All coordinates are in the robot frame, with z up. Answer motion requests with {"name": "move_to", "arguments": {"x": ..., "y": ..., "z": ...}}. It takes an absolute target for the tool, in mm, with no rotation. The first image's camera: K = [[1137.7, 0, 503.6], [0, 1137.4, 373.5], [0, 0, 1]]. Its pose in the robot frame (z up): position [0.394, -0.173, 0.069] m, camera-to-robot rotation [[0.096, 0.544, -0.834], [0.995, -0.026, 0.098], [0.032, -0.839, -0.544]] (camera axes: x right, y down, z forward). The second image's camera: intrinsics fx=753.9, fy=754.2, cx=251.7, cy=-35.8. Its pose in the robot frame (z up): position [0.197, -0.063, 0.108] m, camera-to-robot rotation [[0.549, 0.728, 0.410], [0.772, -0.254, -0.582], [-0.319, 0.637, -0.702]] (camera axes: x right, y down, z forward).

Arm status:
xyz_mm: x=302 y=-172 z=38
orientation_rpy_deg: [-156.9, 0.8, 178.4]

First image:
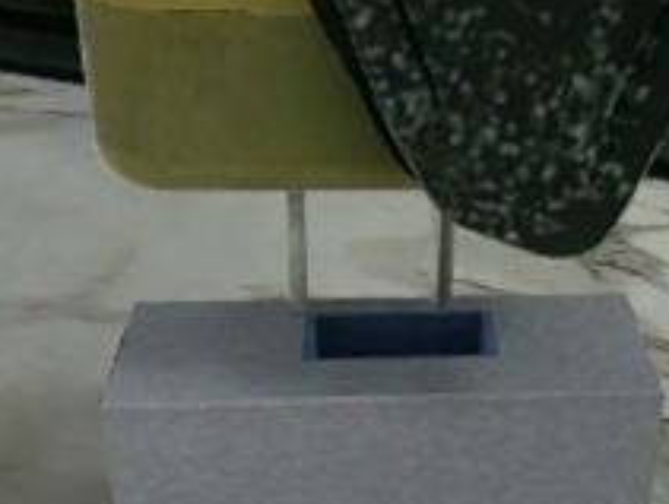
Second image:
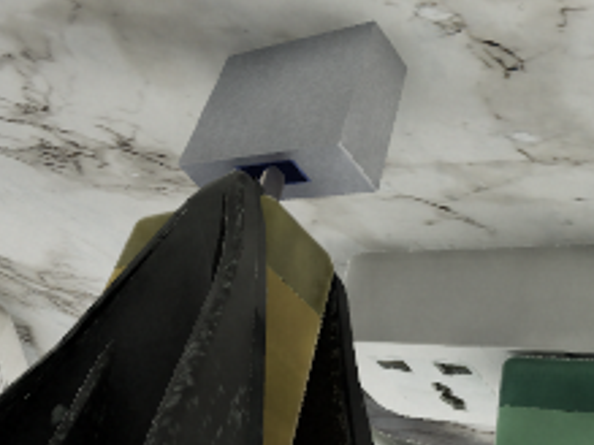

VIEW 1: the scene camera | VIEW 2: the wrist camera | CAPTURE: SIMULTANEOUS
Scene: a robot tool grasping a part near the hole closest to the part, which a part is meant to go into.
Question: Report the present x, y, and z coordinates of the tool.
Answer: x=302 y=-172 z=38

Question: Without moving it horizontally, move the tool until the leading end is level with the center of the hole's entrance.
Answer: {"name": "move_to", "arguments": {"x": 302, "y": -172, "z": 36}}
